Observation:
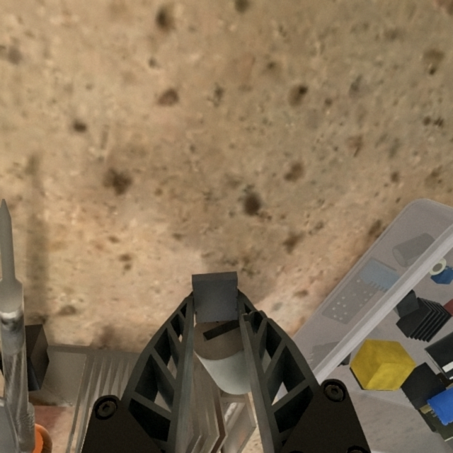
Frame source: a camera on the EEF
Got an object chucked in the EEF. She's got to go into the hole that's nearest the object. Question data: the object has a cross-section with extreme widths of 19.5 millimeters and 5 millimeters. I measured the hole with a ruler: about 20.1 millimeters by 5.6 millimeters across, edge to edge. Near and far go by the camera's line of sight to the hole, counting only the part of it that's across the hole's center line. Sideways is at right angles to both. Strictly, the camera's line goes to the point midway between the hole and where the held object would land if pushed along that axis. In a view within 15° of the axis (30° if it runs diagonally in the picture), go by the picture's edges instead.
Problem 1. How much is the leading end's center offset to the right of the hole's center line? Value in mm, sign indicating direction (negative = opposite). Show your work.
Leading end at [216, 322], hole at [222, 329]
Gap along the axis ≈ 3.2 mm
Pushed straight in, it lands at [219, 326]
Its miss has a component of 1.8 px to the left
Scale that way ≈ 2.14 px/mm
Offset = 1.8 / 2.14 = 0.8 mm
Final answer: -0.8

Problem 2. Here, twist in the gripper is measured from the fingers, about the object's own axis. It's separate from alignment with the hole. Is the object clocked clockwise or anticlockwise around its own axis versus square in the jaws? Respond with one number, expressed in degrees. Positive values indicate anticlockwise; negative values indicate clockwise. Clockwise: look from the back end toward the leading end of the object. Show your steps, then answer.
Across its leading end, its midline runs from [202, 323] to [230, 320]
Square in the fingers, that would run from [202, 323] to [230, 321]
So it's rolled about 1° anticlockwise
Final answer: 1

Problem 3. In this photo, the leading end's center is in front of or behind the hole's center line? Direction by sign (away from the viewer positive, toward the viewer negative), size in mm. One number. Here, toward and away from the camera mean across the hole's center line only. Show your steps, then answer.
Leading end at [216, 322], hole at [222, 329]
Gap along the axis ≈ 3.2 mm
Pushed straight in, it lands at [219, 326]
Its miss has a component of 4.4 px away from the viewer
Scale that way ≈ 1.55 px/mm
Offset = 4.4 / 1.55 = 2.8 mm
Final answer: 2.8

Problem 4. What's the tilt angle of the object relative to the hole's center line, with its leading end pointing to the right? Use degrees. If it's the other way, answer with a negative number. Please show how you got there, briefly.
Leading end at [216, 322]
20 mm back along its center line: [215, 290]
If it were straight, that would be at [199, 293]
The difference has a component of 14.5 px to the right
At about 2.29 px/mm, that's 14.5 / 2.29 = 6.3 mm
Its back end leans asin(6.3 / 20) = 18° that way, so its leading end points to the left
Final answer: -18
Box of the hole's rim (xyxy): [202, 316, 243, 342]
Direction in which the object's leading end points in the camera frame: [0.02, 0.84, 0.54]
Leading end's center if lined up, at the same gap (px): [220, 324]
